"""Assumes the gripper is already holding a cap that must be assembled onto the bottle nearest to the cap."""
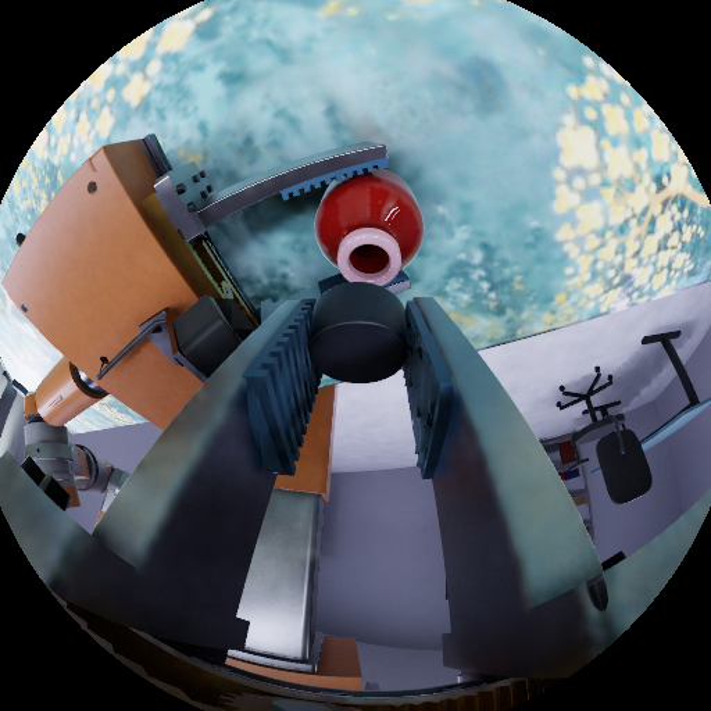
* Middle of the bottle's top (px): (368, 263)
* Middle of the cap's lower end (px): (359, 318)
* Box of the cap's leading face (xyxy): [313, 280, 405, 348]
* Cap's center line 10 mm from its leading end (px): (357, 346)
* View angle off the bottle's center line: 33°
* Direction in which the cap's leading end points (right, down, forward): [0.04, -0.78, 0.62]
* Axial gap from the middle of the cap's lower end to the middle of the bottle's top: 24 mm
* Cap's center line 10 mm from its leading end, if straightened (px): (357, 346)
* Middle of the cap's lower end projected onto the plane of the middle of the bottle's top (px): (361, 270)
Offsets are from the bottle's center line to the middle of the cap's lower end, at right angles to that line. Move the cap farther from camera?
No
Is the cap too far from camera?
Yes
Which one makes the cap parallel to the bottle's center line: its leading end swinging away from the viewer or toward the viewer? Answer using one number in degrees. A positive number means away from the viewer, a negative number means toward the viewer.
-1
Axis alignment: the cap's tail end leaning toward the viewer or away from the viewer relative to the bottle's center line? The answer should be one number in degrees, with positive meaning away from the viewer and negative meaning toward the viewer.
-1
